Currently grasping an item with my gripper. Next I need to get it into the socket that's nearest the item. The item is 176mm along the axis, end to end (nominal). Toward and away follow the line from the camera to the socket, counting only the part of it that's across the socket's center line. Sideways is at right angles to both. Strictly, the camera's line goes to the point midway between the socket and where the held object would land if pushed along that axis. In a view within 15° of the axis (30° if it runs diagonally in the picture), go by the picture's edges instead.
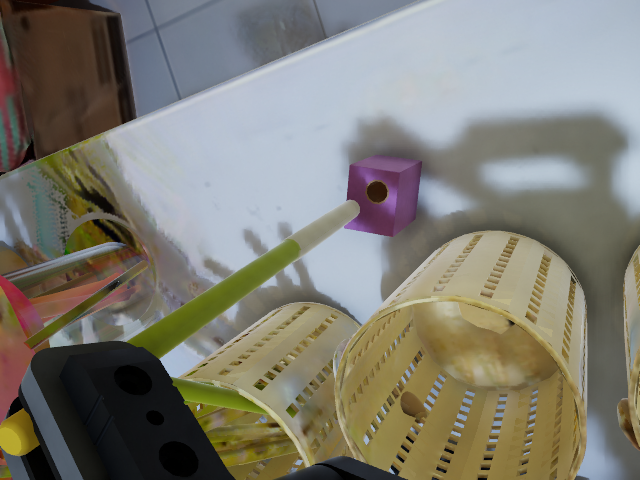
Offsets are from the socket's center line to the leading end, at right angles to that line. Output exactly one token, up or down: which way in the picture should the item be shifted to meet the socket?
up
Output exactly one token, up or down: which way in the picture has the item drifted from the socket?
down
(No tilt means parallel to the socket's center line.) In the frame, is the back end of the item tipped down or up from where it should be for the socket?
down
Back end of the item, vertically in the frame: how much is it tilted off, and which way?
2°, down
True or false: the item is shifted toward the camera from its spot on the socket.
False
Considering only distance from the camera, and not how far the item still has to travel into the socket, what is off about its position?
It is too far from the camera
